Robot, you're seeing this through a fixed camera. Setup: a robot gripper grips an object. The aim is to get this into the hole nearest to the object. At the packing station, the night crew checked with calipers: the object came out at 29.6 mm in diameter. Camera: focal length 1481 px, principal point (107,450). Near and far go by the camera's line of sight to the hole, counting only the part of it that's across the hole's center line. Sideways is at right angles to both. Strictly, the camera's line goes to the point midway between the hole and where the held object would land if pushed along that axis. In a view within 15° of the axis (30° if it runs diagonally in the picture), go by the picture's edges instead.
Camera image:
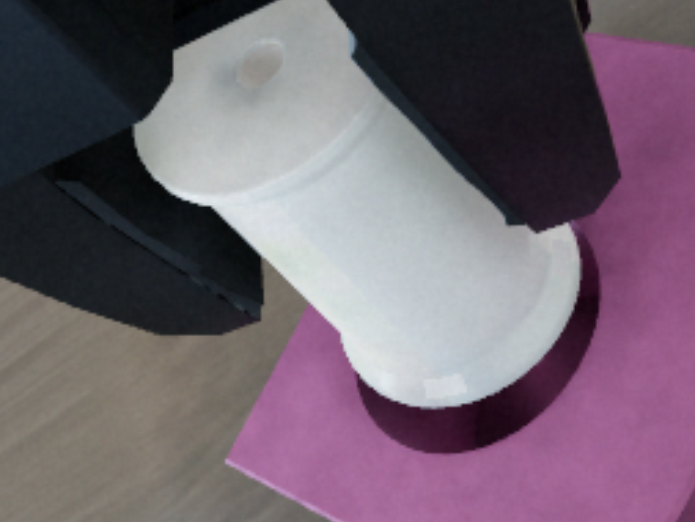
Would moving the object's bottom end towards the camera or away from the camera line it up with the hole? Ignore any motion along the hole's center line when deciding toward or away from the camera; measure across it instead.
Towards
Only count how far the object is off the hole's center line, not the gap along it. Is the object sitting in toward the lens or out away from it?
out
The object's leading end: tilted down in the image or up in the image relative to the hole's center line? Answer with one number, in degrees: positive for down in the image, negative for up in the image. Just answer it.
+7
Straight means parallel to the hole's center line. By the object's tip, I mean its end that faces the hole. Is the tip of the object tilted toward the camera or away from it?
away
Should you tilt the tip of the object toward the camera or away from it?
toward
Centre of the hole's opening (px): (470,323)
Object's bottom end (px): (458,295)
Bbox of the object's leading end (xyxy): [346, 186, 581, 408]
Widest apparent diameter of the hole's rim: 283 px
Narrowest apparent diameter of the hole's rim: 213 px
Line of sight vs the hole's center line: 40°
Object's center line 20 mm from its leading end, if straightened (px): (361,222)
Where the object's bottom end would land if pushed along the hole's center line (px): (469,303)
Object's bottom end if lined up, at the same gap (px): (458,315)
